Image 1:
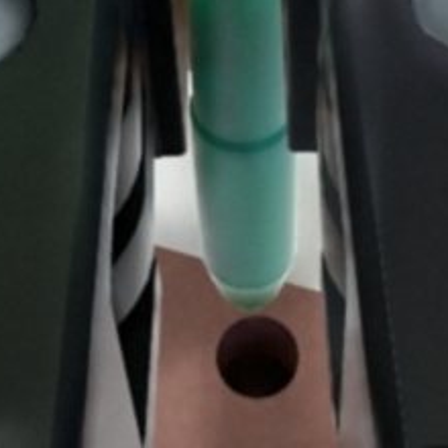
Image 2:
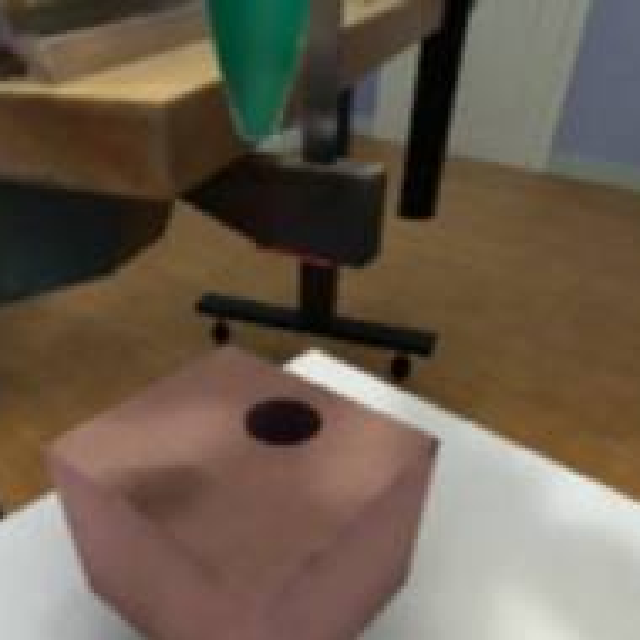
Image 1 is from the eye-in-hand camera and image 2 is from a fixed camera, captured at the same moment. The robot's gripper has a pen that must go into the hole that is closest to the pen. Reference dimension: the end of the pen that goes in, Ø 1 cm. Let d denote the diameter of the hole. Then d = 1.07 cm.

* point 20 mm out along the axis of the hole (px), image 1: [260, 308]
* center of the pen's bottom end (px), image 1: [250, 300]
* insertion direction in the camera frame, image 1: [-0.05, 0.53, 0.85]
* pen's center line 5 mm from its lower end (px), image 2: [257, 76]
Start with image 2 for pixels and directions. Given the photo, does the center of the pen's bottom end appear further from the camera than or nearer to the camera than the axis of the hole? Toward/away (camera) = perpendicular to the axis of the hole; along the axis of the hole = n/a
nearer
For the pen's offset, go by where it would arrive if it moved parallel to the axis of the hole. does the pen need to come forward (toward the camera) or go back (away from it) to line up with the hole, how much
back, 3 mm
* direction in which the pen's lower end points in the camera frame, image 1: [-0.02, 0.62, 0.78]
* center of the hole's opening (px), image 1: [257, 356]
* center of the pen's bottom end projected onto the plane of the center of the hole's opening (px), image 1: [246, 386]
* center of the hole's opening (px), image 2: [282, 421]
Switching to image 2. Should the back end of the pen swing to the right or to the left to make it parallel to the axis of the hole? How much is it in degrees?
left, 1 degree
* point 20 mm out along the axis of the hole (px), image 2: [285, 279]
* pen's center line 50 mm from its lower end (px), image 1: [241, 57]
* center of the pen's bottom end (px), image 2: [257, 140]
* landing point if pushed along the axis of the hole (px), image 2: [261, 434]
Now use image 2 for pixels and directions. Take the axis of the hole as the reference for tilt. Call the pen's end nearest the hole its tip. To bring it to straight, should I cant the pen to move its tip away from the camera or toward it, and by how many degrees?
Tip away from the camera, 7°
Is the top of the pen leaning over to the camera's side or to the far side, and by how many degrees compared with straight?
To the far side, 7 degrees.
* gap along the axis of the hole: 35 mm
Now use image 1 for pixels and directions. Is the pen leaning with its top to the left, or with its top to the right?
Top to the left
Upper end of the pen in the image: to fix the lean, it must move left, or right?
right
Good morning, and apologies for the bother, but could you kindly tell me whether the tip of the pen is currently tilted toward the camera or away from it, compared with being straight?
Toward
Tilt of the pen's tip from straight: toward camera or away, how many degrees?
Toward, 6°
